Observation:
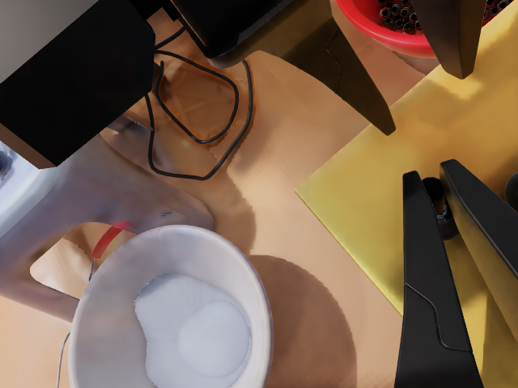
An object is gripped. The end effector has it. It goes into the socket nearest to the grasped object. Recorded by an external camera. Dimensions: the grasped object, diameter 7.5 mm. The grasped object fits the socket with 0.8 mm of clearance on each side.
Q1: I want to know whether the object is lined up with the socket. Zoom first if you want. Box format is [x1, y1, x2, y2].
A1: [380, 160, 480, 260]
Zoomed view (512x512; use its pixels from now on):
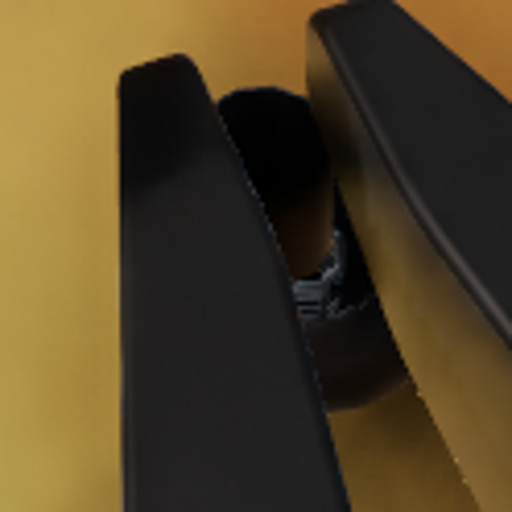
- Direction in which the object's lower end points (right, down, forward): [0.34, 0.46, 0.82]
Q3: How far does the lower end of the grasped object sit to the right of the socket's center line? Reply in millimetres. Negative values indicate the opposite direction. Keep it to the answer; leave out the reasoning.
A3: -2.4
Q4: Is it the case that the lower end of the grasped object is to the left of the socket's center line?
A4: Yes
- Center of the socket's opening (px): [306, 247]
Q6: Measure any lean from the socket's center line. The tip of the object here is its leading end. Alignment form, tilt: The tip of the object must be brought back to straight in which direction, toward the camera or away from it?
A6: The tip must be brought back 9° away from the camera.
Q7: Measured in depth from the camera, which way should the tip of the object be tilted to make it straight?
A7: Away from the camera
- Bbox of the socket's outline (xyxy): [229, 180, 384, 317]
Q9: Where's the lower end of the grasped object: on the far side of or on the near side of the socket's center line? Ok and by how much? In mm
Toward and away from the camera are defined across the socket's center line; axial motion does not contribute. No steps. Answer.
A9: Near side, 0.6 mm
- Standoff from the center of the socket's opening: 4.5 mm
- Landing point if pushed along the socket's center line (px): [265, 256]
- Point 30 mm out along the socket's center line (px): [306, 84]
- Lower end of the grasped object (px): [264, 236]
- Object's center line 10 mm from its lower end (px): [261, 161]
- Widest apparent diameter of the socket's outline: 156 px
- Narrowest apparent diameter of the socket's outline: 138 px
